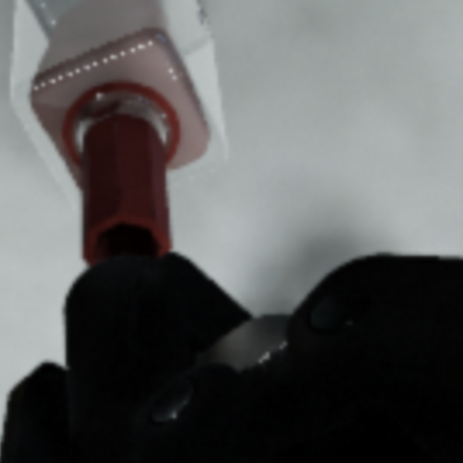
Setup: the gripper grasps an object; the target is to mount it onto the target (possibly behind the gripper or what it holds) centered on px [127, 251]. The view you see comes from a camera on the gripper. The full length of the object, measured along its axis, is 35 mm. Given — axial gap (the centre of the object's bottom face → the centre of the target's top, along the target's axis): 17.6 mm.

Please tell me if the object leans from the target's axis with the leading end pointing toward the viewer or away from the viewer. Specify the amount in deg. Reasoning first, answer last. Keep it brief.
If it were straight, the object would be seen about 37° from end-on
It's seen about 29° from end-on
Its tail end leans 37 - 29 = 8° toward the viewer, so its leading end points away from the viewer
Answer: Away, 8°

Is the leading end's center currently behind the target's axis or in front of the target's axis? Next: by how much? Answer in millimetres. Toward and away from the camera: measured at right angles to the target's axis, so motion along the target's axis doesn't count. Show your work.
Leading end at x=127, y=311, target at x=127, y=251
Gap along the axis ≈ 17.6 mm
Pushed straight on, it lands at x=124, y=235
Its miss has a component of 15.9 px toward the viewer
Scale that way ≈ 5.9 px/mm
Offset = 15.9 / 5.9 = 2.7 mm
Answer: In front, 2.7 mm
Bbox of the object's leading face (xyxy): [63, 253, 191, 366]
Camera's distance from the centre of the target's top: 22.4 cm
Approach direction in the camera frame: [-0.10, -0.64, 0.76]
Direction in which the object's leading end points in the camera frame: [-0.14, -0.52, 0.84]
